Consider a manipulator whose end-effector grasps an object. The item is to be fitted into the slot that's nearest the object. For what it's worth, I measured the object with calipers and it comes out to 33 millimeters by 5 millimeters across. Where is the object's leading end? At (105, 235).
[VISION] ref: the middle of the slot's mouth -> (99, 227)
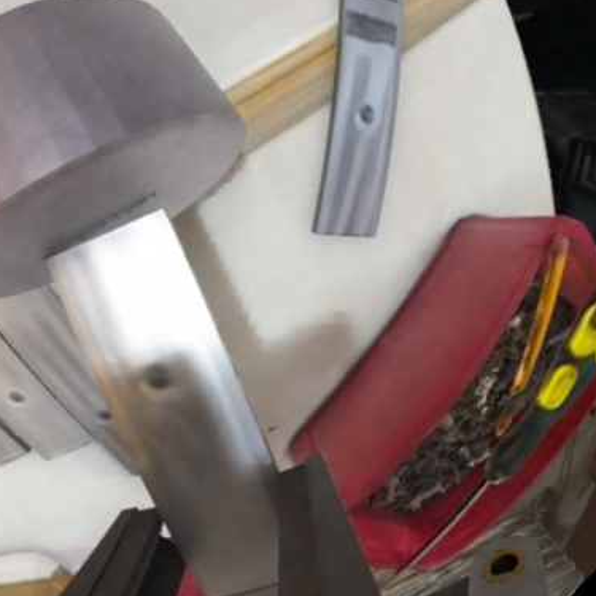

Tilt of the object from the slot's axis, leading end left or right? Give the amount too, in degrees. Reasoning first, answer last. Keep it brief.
Leading end at (105, 235)
50 mm back along its center line: (182, 414)
If it were straight, that would be at (204, 410)
The difference has a component of 21.8 px left
At about 4.14 px/mm, that's 21.8 / 4.14 = 5.3 mm
Its tail end leans asin(5.3 / 50) = 6° that way, so its leading end points right
Answer: right, 6°

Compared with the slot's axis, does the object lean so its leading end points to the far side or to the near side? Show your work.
If it were straight, the object would be seen about 77° from end-on
It's seen about 83° from end-on
Its tail end leans 83 - 77 = 6° to the far side, so its leading end points to the near side
Answer: near side

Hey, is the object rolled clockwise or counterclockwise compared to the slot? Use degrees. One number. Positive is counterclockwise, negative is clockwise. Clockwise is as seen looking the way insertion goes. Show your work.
Across its leading end, its midline runs from (48, 259) to (165, 208)
Matched to the slot, that would run from (47, 259) to (165, 208)
So it's rolled about 1° counterclockwise
Answer: 1

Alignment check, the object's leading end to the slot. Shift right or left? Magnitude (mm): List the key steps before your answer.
Leading end at (105, 235), slot at (99, 227)
Gap along the axis ≈ 3.1 mm
Pushed straight in, it lands at (99, 224)
Its miss has a component of 1.7 px right
Scale that way ≈ 3.92 px/mm
Offset = 1.7 / 3.92 = 0.4 mm
Answer: left, 0.4 mm

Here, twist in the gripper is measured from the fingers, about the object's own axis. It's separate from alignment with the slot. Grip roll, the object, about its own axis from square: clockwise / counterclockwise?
clockwise

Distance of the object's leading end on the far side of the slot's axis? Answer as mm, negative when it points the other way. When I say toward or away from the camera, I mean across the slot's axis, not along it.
-2.7
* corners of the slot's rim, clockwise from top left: (39, 259), (154, 190), (158, 195), (49, 260)
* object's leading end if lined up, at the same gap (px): (104, 238)
